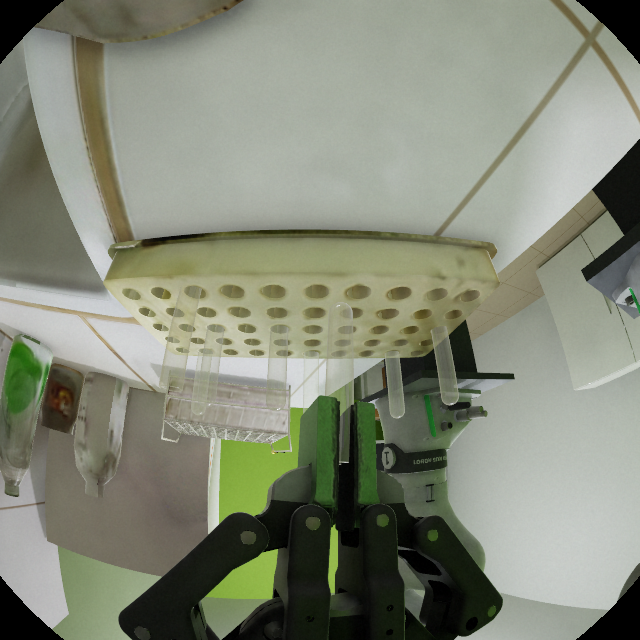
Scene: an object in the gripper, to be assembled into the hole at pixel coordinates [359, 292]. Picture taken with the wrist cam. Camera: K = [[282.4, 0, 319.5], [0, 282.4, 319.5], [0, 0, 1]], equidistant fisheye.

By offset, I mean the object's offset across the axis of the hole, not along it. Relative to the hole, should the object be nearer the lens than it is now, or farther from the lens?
Farther
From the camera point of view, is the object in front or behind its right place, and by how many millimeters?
In front, 2.5 mm
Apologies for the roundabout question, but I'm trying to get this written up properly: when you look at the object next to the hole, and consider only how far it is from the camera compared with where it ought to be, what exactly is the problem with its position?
It's too close to the camera
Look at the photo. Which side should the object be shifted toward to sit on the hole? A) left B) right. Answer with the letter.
B
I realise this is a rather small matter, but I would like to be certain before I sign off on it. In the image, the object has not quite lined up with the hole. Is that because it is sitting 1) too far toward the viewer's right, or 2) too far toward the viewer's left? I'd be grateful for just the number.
2
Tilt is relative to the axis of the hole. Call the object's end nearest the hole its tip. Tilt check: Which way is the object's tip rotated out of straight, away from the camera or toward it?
The tip is rotated 8° away from the camera.
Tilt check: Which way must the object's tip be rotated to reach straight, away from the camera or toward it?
The tip must be rotated 8° toward the camera.
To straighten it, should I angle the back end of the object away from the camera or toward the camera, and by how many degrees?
Away from the camera, 8 degrees
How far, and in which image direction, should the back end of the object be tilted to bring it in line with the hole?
2° to the right
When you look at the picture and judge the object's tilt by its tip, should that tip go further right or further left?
The tip should go further left.
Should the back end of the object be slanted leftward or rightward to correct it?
It should be slanted rightward.
